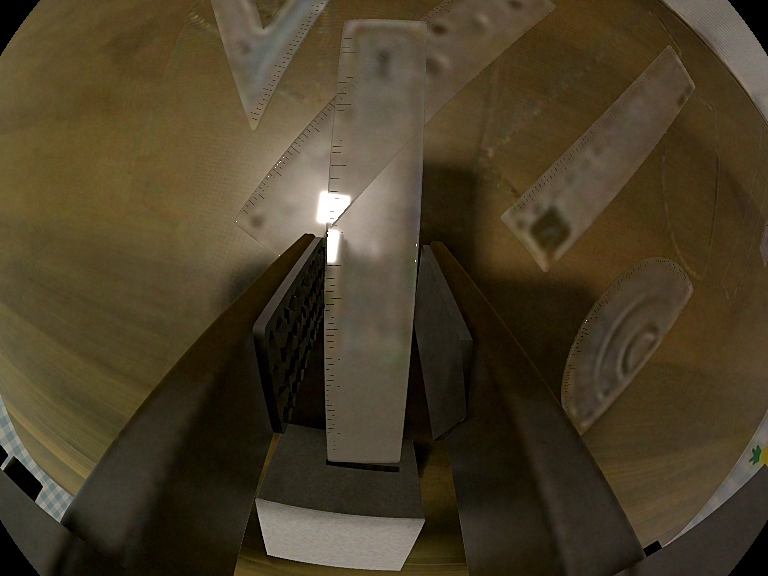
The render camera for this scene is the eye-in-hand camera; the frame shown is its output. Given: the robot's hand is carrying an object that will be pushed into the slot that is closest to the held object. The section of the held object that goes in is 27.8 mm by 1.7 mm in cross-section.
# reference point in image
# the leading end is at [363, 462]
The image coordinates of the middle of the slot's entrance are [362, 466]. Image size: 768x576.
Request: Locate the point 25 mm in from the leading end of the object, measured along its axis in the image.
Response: [365, 410]

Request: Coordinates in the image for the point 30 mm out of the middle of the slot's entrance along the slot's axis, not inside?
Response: [373, 408]

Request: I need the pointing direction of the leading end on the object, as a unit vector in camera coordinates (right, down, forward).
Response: [-0.05, 0.98, 0.18]

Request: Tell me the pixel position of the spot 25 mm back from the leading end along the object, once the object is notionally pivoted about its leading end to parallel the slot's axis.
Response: [372, 414]

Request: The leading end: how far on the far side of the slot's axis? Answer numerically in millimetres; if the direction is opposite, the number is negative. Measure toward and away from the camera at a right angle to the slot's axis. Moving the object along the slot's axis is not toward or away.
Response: -0.4

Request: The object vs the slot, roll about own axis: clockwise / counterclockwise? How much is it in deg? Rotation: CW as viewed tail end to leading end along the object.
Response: 0 degrees

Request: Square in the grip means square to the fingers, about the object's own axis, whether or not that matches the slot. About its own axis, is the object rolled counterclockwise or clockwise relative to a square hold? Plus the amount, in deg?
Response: 0 degrees

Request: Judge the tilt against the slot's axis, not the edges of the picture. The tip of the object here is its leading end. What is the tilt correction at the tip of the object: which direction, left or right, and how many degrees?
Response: Left, 6°
